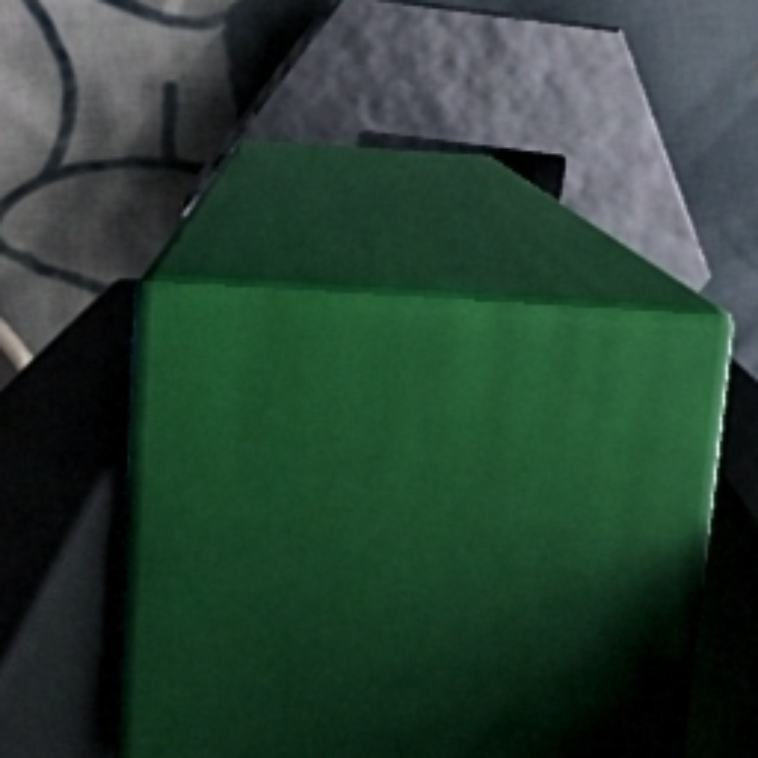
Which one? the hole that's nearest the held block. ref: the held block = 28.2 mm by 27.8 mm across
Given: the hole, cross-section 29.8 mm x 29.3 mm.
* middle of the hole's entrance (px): (448, 247)
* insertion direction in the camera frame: [-0.04, -0.18, 0.98]
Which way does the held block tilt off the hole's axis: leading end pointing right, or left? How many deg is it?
1 degree right
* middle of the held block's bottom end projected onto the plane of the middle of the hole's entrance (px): (344, 213)
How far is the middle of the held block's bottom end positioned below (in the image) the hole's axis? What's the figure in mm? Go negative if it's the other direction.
-5
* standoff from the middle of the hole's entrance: 32 mm
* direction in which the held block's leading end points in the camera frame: [-0.02, -0.13, 0.99]
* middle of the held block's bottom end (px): (357, 274)
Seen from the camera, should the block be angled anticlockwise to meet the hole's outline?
No
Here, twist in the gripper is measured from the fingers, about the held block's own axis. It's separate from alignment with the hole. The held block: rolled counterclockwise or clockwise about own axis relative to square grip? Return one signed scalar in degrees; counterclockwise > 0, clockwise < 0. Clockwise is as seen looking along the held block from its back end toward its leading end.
-1
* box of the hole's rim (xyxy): [330, 129, 567, 359]
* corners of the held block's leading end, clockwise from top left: (237, 138), (493, 154), (472, 405), (223, 391)
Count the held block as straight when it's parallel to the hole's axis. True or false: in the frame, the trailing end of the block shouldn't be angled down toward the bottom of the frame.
False
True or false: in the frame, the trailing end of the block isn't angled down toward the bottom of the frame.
True
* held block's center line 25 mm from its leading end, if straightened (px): (373, 351)
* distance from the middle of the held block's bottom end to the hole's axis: 15 mm
